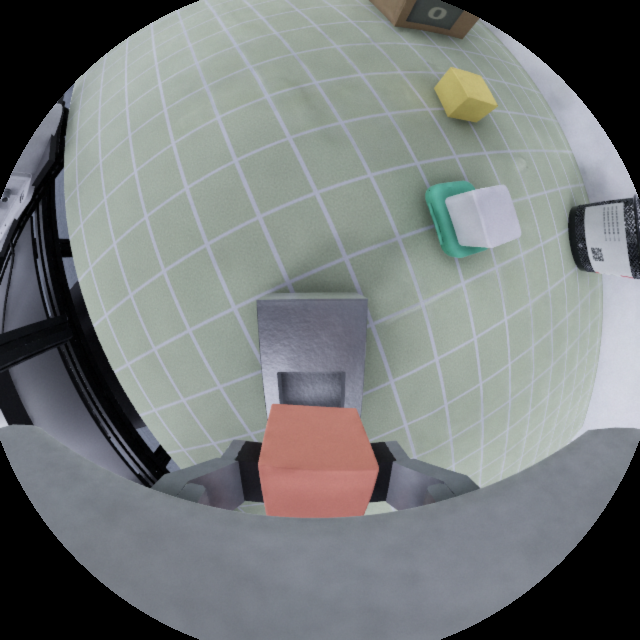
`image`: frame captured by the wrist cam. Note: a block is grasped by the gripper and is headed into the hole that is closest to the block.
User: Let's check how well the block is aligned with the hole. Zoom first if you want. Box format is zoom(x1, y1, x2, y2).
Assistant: zoom(220, 340, 440, 560)
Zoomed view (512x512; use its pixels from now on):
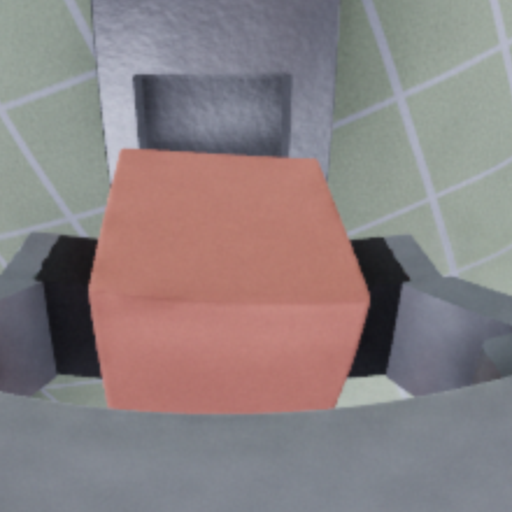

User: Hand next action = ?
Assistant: Roll the block 3.7° counterclockwise, as seen from its tail end. Shift the block 0.0020 m farther from the camera. Then push it straight in.

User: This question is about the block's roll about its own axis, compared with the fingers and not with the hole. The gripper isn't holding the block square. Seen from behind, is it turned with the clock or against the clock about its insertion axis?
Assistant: It's turned with the clock.

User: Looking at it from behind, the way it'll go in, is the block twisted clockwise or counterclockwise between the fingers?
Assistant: clockwise

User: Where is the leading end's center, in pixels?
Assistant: [215, 230]

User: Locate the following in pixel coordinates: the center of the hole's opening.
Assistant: [214, 143]

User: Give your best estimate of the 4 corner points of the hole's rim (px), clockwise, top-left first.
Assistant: [132, 74], [293, 71], [287, 200], [144, 203]

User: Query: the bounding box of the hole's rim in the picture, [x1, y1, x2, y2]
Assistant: [132, 71, 293, 203]

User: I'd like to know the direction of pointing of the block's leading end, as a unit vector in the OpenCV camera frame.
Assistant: [-0.03, -0.20, 0.98]

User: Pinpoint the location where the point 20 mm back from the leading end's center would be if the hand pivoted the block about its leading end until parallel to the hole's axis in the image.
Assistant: [218, 309]

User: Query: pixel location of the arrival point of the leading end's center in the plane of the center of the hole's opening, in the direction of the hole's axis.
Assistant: [213, 136]
